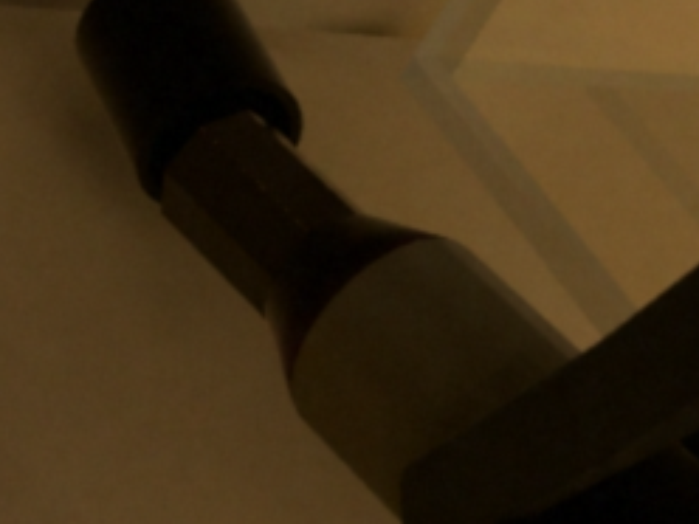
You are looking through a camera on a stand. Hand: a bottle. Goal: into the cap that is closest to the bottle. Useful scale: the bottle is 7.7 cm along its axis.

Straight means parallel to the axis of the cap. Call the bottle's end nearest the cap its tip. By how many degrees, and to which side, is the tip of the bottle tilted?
14° to the left
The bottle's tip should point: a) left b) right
b
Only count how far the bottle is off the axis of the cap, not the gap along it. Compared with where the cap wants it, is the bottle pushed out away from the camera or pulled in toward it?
Pulled in
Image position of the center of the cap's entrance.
(220, 145)
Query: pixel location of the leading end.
(218, 170)
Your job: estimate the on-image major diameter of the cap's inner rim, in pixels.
151 px
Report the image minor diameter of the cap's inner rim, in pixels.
101 px
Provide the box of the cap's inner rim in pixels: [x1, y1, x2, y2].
[149, 87, 290, 202]
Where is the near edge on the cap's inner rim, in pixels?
(195, 99)
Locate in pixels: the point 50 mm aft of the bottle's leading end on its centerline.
(494, 439)
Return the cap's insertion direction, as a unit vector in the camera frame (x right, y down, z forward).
[-0.42, -0.64, 0.64]
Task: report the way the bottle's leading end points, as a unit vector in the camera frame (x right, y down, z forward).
[-0.63, -0.54, 0.56]
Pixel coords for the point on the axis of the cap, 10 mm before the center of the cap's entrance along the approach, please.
(251, 201)
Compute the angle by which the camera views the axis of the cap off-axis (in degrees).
48°
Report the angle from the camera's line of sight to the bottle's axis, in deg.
52°
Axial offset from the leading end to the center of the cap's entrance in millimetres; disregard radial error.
7.5 mm
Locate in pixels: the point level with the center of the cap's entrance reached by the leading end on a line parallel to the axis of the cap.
(196, 128)
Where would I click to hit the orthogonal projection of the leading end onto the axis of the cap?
(243, 187)
